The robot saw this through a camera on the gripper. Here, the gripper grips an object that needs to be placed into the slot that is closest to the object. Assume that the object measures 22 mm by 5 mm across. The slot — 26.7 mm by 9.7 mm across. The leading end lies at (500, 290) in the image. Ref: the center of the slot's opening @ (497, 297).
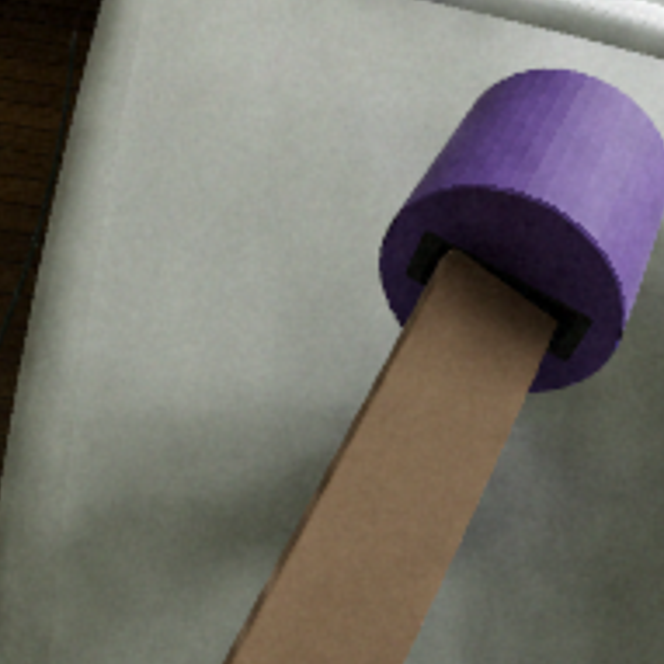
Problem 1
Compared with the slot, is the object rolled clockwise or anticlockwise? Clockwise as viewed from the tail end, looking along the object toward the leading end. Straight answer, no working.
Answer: clockwise
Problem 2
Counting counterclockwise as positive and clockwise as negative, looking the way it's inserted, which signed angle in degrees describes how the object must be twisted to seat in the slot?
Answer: 14°
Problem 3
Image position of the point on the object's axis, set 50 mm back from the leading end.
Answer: (374, 545)
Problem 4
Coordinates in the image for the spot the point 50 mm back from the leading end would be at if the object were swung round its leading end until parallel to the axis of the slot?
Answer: (386, 510)
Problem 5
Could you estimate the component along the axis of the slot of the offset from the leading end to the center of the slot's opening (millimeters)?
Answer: 1.4 mm
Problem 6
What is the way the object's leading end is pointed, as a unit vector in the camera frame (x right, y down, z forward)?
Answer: [0.39, -0.74, 0.55]
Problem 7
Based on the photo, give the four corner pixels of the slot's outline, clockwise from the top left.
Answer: (437, 240), (578, 316), (555, 351), (419, 278)
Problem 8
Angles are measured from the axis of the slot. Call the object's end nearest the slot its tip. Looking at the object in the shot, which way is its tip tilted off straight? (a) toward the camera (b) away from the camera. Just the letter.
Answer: a
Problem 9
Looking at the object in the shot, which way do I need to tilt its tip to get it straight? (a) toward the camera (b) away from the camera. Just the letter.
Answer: b
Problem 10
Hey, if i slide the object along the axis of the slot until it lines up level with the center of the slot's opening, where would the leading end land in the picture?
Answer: (502, 285)
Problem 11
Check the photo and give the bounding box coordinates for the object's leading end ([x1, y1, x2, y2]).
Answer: [440, 246, 559, 332]
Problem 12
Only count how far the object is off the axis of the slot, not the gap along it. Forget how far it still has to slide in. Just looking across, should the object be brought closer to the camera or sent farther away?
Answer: farther away
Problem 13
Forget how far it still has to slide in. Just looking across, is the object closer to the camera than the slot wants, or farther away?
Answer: closer
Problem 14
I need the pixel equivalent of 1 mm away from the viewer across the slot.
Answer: 4.4
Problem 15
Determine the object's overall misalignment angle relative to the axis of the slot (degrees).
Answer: 13°
